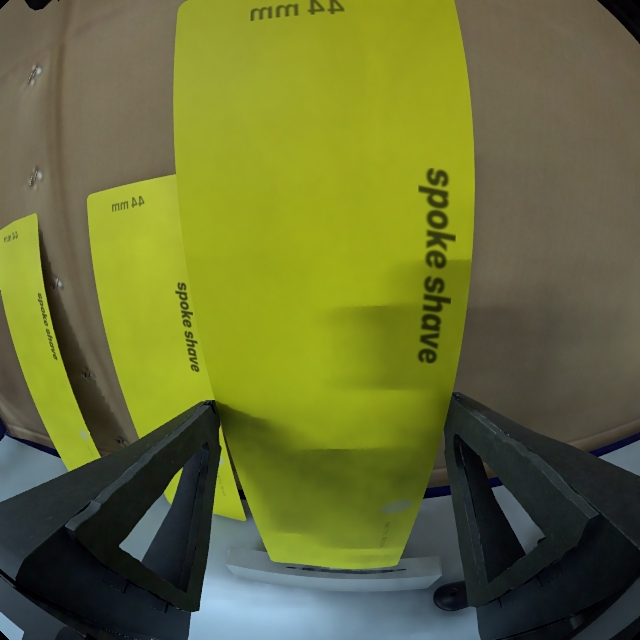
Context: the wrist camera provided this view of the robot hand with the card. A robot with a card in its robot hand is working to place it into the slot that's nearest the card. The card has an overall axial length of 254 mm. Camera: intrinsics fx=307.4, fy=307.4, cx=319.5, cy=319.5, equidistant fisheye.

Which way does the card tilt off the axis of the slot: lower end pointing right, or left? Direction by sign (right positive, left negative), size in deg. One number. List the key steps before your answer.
Lower end at (333,567)
50 mm back along its center line: (333,531)
If it were straight, that would be at (335,538)
The difference has a component of 3.3 px left
At about 2.13 px/mm, that's 3.3 / 2.13 = 1.5 mm
Its top leans asin(1.5 / 50) = 2° that way, so its lower end points right
So: 2
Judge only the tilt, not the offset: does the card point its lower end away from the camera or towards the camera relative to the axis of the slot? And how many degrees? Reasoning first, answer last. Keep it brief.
If it were straight, the card would be seen about 17° from end-on
It's seen about 22° from end-on
Its top leans 22 - 17 = 5° away from the camera, so its lower end points towards the camera
So: 5 degrees towards
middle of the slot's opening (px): (346,571)
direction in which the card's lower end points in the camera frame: [0.04, 0.92, 0.38]
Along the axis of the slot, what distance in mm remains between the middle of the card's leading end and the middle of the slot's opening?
Hard to tell from this far: roughly 0 to 16 mm. A closer look would settle it.
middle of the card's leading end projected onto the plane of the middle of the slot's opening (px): (333,572)
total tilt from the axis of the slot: 5 degrees
